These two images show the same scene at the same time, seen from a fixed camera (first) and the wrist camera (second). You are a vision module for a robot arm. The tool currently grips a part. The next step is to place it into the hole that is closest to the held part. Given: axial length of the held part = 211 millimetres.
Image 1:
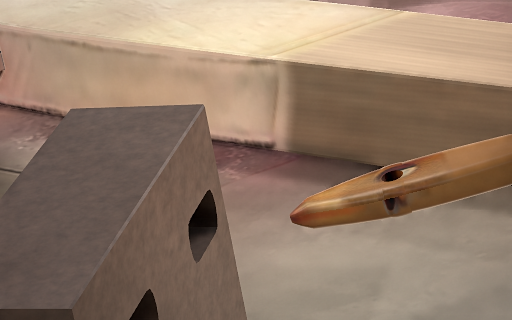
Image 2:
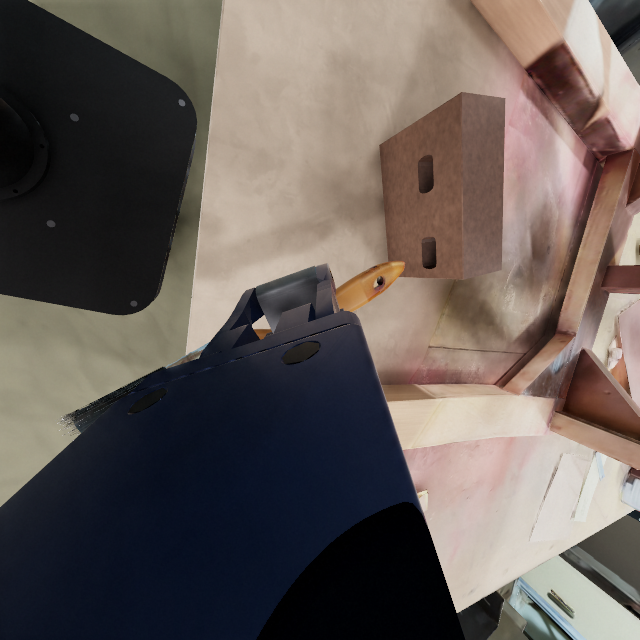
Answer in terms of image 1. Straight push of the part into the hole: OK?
No. Tilt the part's rear end 14 degrees toward the bottom of the picture and 9 degrees nearer to the camera, pivoting on its leading end. Shift the part 1.8 mm toward the bottom of the picture and 3.5 mm nearer to the camera. Then slide it straight in.
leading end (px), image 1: (290, 218)
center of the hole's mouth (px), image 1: (203, 226)
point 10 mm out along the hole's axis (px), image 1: (235, 225)
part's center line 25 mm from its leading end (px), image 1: (373, 196)
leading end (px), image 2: (403, 263)
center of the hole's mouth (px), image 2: (428, 253)
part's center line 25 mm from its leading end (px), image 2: (381, 276)
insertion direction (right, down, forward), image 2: [0.89, -0.23, 0.39]
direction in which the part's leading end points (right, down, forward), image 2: [0.76, -0.48, 0.44]
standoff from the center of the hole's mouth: 25.9 mm
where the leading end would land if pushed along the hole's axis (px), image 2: (428, 258)
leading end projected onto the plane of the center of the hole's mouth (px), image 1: (207, 219)
